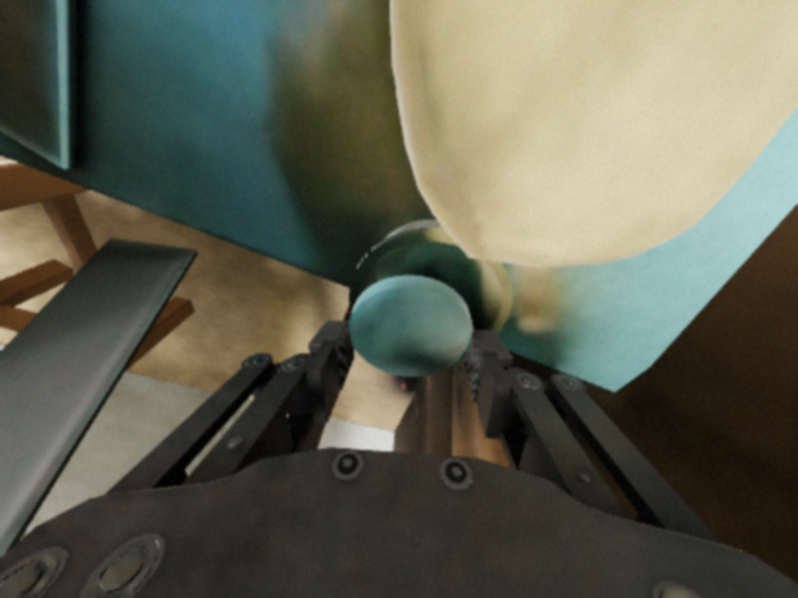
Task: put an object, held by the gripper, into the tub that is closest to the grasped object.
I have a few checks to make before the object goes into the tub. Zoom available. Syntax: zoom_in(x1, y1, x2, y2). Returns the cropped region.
zoom_in(290, 100, 640, 450)
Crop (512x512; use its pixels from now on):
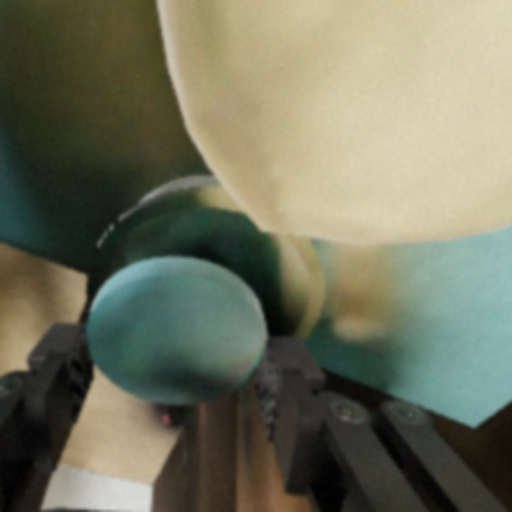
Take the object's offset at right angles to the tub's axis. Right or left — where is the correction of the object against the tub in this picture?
Right
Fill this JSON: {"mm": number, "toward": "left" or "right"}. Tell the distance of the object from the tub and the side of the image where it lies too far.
{"mm": 6.9, "toward": "left"}
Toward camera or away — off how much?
7.1 mm toward the camera.
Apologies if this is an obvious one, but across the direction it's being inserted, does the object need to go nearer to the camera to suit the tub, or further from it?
further
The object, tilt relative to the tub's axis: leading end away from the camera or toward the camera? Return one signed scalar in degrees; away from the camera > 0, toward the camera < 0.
-1.8
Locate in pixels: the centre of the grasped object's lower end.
(176, 323)
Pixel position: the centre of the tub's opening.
(201, 304)
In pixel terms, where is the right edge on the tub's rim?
(308, 308)
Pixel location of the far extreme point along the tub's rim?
(196, 374)
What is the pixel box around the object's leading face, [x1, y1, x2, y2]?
[95, 253, 260, 375]
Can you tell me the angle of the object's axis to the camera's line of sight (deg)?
42.9
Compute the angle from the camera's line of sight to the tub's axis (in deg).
38.2
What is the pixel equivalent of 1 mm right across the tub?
3.3
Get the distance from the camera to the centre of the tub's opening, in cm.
11.7 cm
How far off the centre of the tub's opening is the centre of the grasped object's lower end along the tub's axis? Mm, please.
17.3 mm
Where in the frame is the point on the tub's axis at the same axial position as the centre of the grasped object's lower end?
(201, 344)
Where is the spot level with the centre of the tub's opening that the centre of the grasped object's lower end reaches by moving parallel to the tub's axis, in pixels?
(179, 284)
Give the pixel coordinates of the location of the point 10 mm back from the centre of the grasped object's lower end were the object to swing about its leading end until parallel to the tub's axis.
(173, 350)
